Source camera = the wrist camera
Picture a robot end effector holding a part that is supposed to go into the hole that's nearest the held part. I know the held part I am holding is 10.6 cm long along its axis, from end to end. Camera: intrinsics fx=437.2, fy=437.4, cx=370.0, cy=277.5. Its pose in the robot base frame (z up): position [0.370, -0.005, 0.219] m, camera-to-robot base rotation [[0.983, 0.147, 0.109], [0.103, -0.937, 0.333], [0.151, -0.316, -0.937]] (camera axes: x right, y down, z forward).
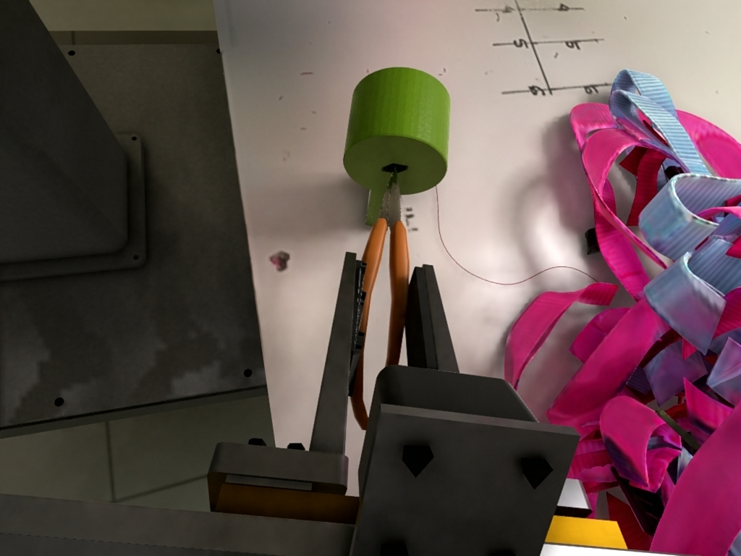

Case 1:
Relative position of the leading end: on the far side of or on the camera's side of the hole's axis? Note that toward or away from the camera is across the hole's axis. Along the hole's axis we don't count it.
camera's side

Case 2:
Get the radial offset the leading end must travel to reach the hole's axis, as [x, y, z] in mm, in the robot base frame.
[0.3, 0.0, -3.2]

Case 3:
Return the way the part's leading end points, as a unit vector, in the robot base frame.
[0.00, 1.00, 0.02]

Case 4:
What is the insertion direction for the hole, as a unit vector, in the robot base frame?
[0.00, 1.00, 0.00]

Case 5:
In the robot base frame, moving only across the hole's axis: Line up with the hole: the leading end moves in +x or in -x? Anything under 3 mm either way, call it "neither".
neither

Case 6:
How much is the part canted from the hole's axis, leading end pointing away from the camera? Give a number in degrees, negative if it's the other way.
-1

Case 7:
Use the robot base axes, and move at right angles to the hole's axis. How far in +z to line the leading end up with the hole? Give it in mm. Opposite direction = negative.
-3.2

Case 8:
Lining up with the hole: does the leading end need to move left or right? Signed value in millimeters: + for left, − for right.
0.2
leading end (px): (395, 166)
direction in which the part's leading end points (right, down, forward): [0.11, -0.94, 0.32]
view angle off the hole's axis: 56°
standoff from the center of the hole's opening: 1.0 mm
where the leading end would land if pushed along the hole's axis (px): (395, 164)
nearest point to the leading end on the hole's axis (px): (394, 170)
